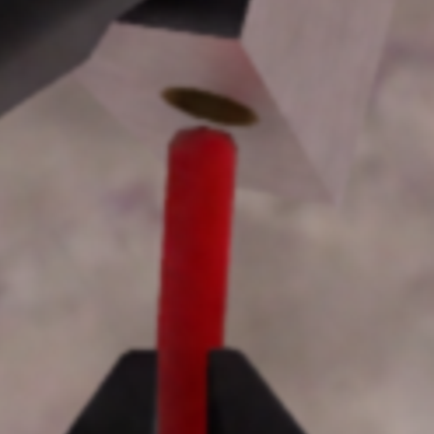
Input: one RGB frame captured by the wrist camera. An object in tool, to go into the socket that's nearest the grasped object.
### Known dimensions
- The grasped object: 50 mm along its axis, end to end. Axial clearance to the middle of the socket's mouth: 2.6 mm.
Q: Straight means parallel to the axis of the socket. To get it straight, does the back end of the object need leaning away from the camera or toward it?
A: Toward the camera
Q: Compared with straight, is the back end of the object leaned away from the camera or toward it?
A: Away from the camera
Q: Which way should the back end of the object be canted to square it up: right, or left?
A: It should be canted left.
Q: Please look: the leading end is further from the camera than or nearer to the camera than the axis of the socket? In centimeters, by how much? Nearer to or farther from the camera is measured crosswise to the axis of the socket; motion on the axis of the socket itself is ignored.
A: nearer, 0.3 cm
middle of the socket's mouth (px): (209, 107)
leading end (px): (204, 126)
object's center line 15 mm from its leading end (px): (193, 289)
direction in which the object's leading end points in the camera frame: [0.06, -0.99, -0.15]
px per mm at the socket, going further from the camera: 3.1
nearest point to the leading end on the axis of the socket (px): (202, 134)
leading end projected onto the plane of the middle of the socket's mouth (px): (212, 98)
